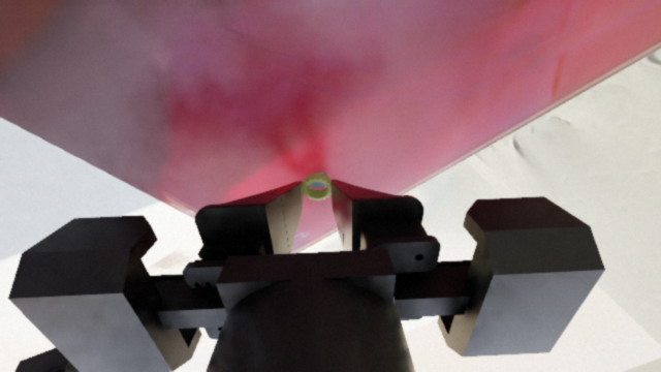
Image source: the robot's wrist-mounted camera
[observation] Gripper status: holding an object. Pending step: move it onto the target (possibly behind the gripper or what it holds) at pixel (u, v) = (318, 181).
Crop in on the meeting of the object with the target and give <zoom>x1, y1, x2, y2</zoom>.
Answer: <zoom>260, 130, 370, 240</zoom>
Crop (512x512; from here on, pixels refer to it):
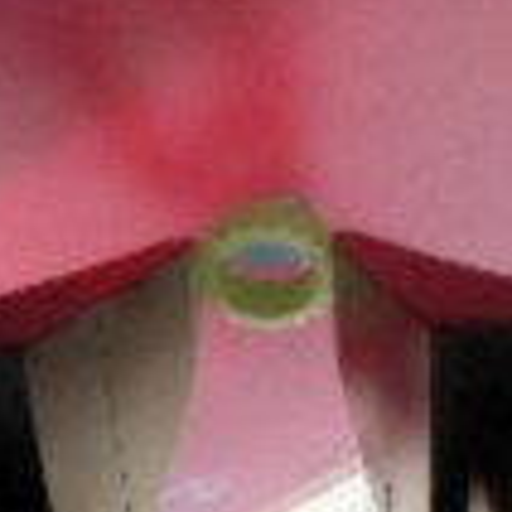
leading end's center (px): (268, 250)
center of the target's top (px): (273, 238)
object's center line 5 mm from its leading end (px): (267, 272)
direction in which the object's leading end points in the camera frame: [-0.02, -0.67, 0.75]
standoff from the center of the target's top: 4.0 mm
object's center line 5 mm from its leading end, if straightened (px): (275, 272)

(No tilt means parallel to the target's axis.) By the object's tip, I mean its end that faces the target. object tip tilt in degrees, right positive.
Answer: 13.2

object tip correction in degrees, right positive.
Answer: -13.2

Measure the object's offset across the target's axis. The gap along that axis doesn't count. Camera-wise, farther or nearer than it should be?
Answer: Nearer

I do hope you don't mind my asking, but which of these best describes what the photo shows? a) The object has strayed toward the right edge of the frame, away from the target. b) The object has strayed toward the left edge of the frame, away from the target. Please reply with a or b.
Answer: b

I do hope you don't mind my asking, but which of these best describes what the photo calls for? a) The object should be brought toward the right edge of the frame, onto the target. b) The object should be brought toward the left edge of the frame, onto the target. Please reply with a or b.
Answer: a
